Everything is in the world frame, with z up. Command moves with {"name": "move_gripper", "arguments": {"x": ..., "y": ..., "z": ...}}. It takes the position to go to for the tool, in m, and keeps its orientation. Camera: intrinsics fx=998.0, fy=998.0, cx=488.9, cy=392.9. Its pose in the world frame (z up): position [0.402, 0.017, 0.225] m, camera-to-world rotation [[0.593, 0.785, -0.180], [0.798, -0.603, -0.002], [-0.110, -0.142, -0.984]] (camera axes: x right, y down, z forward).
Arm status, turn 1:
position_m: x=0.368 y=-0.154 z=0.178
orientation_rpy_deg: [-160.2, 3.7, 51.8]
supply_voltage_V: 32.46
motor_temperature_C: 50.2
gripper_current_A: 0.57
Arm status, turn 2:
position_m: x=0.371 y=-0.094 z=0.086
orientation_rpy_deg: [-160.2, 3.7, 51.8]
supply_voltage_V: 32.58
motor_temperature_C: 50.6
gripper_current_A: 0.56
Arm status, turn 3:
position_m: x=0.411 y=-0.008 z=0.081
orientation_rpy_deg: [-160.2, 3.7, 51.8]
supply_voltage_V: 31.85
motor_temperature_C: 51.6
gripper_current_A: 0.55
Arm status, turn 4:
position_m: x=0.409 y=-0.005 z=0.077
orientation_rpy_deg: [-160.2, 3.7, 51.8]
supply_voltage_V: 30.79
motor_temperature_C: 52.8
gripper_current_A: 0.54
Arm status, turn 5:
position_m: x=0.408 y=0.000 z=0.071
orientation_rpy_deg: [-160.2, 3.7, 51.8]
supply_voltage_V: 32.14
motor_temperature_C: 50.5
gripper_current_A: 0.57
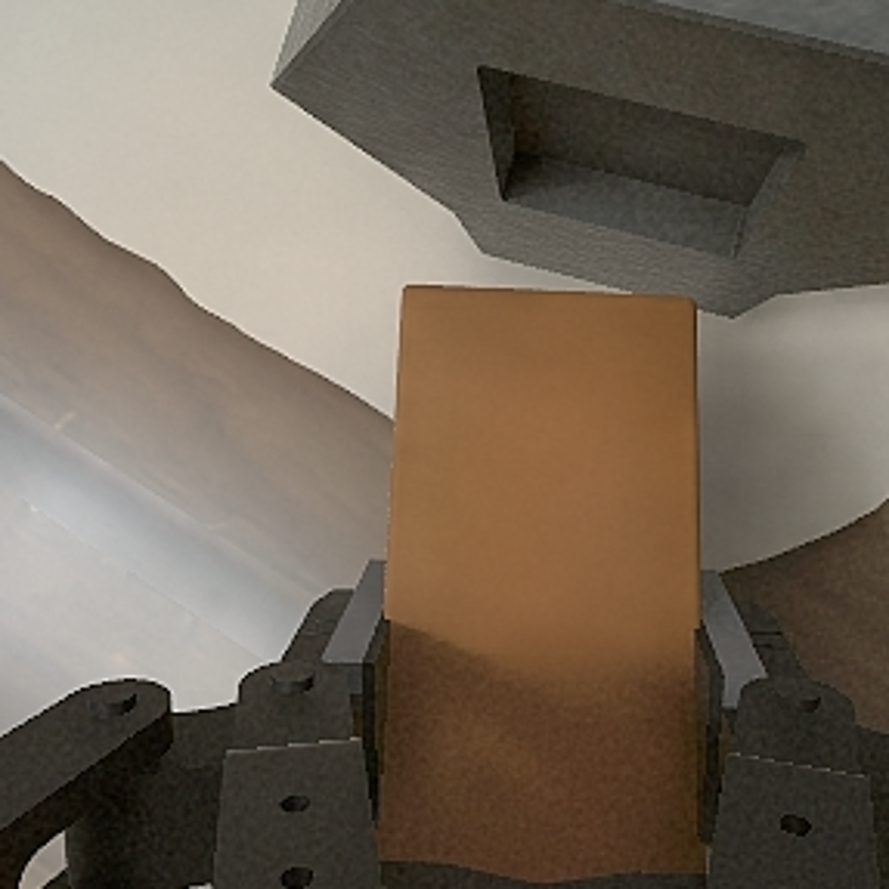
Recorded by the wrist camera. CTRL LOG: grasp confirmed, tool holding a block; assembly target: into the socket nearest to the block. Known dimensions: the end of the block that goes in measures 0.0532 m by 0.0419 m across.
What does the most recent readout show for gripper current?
0.57 A

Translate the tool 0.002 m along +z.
{"name": "move_gripper", "arguments": {"x": 0.408, "y": 0.000, "z": 0.073}}

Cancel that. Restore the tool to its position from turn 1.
{"name": "move_gripper", "arguments": {"x": 0.368, "y": -0.154, "z": 0.178}}
